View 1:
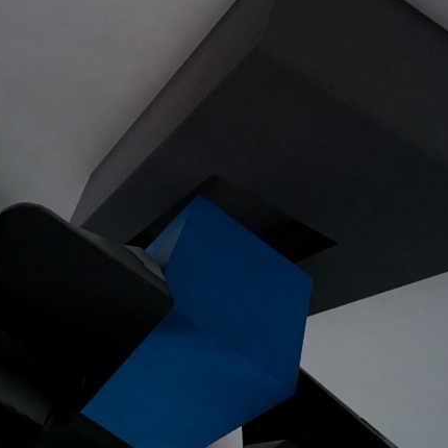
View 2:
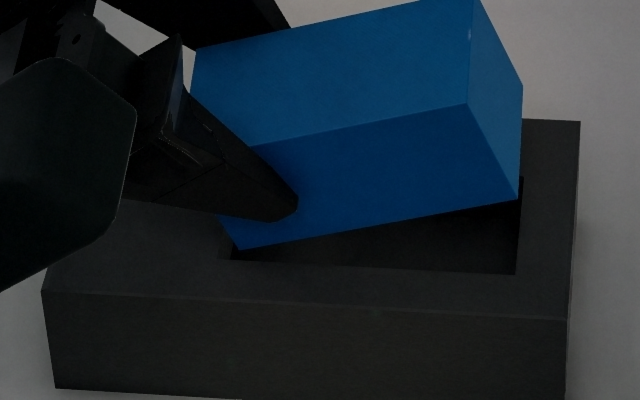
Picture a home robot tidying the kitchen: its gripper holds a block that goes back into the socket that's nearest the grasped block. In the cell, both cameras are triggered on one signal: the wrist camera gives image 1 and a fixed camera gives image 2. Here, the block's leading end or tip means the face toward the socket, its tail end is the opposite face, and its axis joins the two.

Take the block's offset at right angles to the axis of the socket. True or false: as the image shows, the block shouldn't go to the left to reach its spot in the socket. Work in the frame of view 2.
False
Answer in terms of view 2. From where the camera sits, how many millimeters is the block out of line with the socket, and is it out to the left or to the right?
2.8 mm, to the right
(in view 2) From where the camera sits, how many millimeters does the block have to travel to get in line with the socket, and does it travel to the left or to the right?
2.8 mm, to the left
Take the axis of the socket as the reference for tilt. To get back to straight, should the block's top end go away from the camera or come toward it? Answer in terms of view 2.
Away
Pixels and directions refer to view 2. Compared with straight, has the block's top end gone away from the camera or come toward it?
Toward
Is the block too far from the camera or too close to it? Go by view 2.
Too close to the camera, by 2.7 mm.
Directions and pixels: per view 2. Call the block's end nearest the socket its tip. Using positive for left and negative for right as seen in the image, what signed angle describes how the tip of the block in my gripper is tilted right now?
-20°
